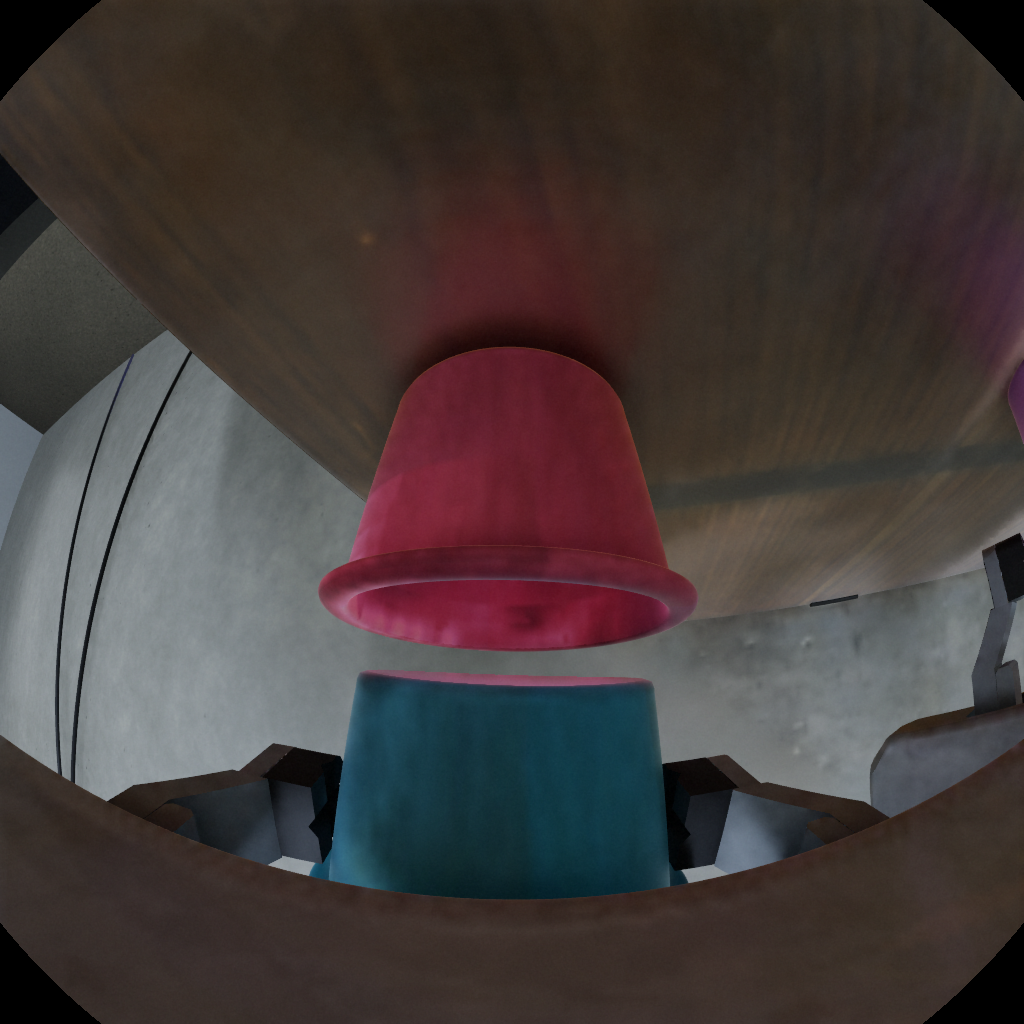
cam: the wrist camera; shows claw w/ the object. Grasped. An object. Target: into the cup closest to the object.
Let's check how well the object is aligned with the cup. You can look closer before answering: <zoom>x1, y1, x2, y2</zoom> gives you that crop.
<zoom>260, 440, 820, 1000</zoom>
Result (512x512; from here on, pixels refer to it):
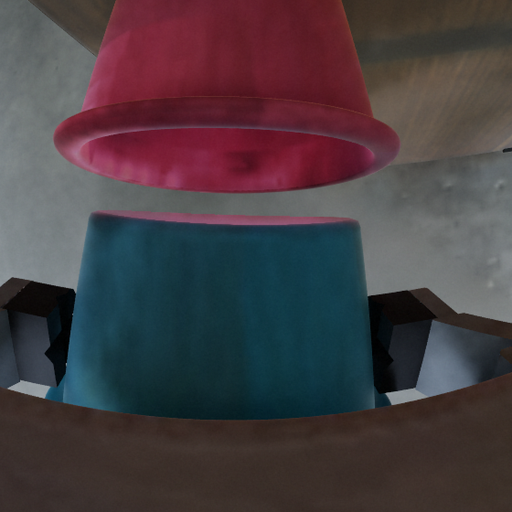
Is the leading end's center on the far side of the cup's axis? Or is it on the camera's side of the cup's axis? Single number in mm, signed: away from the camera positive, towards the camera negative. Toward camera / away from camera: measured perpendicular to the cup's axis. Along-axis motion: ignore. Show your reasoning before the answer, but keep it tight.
Leading end at x=224, y=218, cup at x=226, y=171
Gap along the axis ≈ 9.4 mm
Pushed straight in, it lands at x=225, y=175
Its miss has a component of 4.1 px away from the camera
Scale that way ≈ 0.87 px/mm
Offset = 4.1 / 0.87 = 4.7 mm
=> 4.7
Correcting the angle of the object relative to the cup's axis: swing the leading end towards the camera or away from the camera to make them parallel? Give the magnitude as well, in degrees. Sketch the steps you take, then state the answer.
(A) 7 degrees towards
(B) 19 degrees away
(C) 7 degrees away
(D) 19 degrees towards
If it were straight, the object would be seen about 85° from end-on
It's seen about 92° from end-on
Its rear end leans 92 - 85 = 7° away from the camera, so its leading end points towards the camera
=> C
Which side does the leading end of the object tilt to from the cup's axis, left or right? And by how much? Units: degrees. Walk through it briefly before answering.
Leading end at x=224, y=218
30 mm back along its center line: x=220, y=349
If it were straight, that would be at x=222, y=354
The difference has a component of 1.9 px left
At about 4.77 px/mm, that's 1.9 / 4.77 = 0.4 mm
Its rear end leans asin(0.4 / 30) = 1° that way, so its leading end points right
=> Right, 1 degree
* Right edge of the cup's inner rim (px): x=366, y=169
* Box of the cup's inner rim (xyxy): [78, 129, 373, 191]
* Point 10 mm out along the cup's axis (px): x=225, y=218
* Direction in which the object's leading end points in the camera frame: [0.03, -0.94, 0.33]
